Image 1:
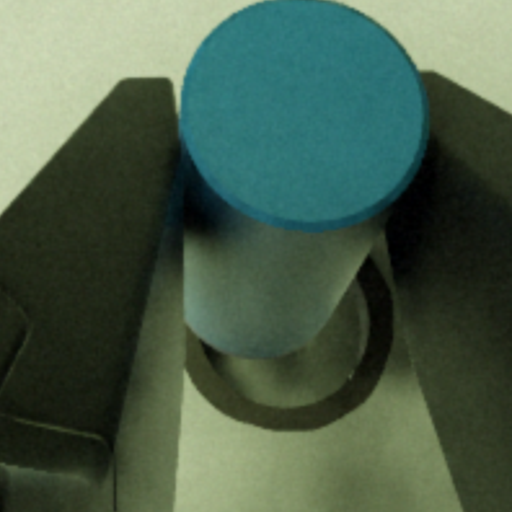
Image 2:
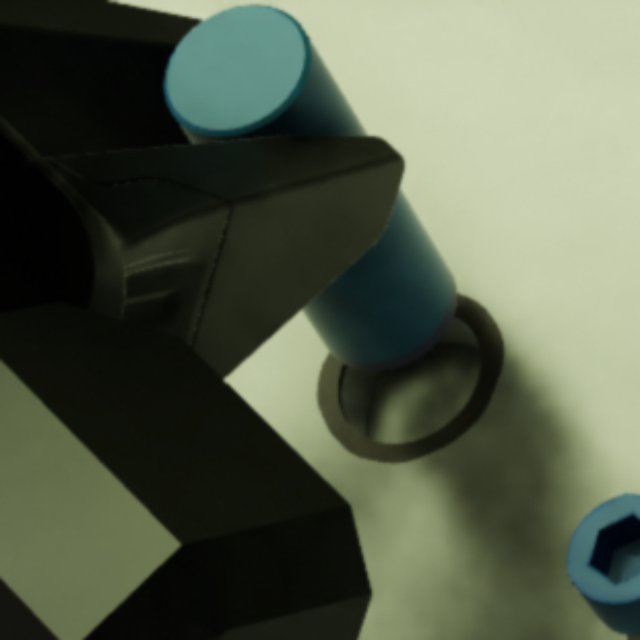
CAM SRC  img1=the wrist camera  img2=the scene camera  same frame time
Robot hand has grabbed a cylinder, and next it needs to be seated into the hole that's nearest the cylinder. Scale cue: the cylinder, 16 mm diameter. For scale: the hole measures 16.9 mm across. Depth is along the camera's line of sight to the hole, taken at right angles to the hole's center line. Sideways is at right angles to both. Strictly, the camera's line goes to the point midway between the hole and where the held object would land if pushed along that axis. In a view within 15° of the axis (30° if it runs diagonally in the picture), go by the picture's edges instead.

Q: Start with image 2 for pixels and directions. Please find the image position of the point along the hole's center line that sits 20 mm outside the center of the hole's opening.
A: x=338, y=287
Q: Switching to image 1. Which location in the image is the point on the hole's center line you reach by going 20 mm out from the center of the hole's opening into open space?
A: x=296, y=286
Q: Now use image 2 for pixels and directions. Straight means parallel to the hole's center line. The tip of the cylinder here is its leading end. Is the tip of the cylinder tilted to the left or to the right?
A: The tip is tilted to the left.
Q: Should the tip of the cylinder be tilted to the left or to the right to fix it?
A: The tip should be tilted to the right.
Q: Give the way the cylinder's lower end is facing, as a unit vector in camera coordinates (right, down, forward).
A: [0.29, 0.46, 0.84]
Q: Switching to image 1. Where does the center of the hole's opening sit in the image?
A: x=282, y=317
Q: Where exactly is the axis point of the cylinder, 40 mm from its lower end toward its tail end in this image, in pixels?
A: x=291, y=149
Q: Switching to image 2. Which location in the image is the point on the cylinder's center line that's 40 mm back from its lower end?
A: x=265, y=115
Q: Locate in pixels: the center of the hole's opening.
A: x=409, y=375
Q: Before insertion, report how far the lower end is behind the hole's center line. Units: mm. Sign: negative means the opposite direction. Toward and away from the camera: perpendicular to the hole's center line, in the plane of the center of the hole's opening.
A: 3
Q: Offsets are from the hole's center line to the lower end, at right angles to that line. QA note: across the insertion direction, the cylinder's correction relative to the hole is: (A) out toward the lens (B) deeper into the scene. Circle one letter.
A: A
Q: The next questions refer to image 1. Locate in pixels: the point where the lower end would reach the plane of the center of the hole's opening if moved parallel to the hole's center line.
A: x=250, y=286
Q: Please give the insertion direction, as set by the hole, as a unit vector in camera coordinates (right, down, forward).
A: [0.08, 0.38, 0.92]
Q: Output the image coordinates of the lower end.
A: x=253, y=275
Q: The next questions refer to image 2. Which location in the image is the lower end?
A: x=389, y=310
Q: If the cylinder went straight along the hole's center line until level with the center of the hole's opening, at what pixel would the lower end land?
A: x=413, y=341
